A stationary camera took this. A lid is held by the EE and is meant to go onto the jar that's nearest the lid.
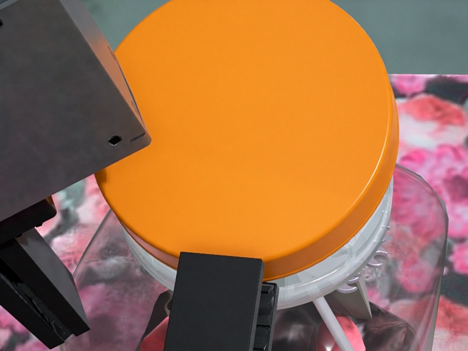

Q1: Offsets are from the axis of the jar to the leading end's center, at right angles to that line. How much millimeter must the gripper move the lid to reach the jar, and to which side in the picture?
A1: 2.0 mm to the right
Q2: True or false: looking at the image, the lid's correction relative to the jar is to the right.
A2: True
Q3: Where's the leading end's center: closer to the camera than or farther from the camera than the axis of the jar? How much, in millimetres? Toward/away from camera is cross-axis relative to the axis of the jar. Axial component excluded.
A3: 1.6 mm closer
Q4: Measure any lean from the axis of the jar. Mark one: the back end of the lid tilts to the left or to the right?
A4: left
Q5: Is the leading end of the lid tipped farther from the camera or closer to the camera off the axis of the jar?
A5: farther
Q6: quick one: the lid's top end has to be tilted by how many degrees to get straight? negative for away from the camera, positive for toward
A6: -18°
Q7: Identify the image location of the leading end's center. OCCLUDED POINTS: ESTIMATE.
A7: (246, 137)
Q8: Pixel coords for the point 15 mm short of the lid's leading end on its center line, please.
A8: (239, 122)
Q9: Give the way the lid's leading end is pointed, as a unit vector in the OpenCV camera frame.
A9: [0.19, 0.35, 0.92]
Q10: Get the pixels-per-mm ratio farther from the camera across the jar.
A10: 2.0
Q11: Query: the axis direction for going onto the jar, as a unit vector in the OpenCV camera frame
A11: [0.04, 0.63, 0.78]
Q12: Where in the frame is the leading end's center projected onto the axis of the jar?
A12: (251, 133)
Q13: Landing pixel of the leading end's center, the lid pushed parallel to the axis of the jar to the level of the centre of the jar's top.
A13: (248, 170)
